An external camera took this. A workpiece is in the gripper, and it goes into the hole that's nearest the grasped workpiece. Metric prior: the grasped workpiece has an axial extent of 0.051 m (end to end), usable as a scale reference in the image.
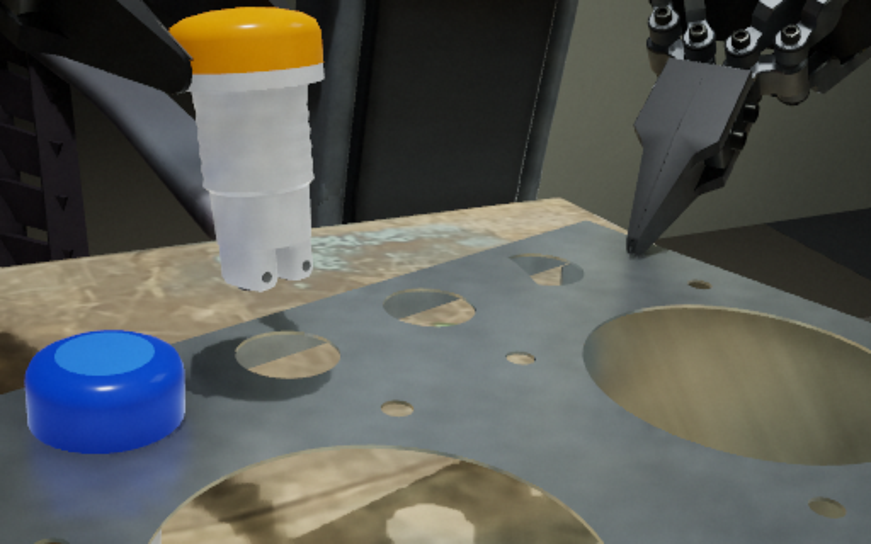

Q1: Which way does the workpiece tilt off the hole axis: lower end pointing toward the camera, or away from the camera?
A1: Toward
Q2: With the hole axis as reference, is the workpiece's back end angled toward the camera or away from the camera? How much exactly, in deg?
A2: 7 degrees away
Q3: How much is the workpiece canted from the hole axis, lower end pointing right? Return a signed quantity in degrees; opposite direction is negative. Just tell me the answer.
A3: 6
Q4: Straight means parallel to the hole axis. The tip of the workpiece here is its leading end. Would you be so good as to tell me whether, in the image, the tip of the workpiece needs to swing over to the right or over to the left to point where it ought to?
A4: It needs to swing 6° over to the left.
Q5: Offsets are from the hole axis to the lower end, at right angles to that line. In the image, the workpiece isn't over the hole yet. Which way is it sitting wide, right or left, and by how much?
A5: Left, 4.1 mm
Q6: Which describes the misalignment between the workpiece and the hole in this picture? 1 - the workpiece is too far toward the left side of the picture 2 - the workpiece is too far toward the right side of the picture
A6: 1
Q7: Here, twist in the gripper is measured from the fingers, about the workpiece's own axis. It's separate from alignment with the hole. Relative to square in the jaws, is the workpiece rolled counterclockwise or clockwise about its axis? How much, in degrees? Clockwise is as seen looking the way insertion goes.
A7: 3 degrees clockwise
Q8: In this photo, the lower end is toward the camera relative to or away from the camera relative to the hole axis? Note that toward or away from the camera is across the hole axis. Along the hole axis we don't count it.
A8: Toward
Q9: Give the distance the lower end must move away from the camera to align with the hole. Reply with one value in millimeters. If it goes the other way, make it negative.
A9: 10.4
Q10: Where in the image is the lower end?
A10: [268, 282]
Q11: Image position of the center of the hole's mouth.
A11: [288, 353]
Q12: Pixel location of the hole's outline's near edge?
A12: [288, 378]
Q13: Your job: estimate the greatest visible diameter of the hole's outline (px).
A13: 105
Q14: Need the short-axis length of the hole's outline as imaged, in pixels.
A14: 47
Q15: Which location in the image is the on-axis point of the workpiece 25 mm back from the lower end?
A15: [256, 152]
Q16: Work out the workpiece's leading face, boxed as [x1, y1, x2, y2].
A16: [221, 269, 316, 297]
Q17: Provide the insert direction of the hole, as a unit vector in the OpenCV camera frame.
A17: [-0.07, 0.92, 0.38]
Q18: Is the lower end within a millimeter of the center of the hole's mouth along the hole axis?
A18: No
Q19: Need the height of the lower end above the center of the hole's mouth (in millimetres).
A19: 20.2
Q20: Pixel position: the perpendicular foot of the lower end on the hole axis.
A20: [290, 262]
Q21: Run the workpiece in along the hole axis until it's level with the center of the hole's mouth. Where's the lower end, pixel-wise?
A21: [267, 377]
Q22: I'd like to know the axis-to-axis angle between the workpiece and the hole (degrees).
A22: 9
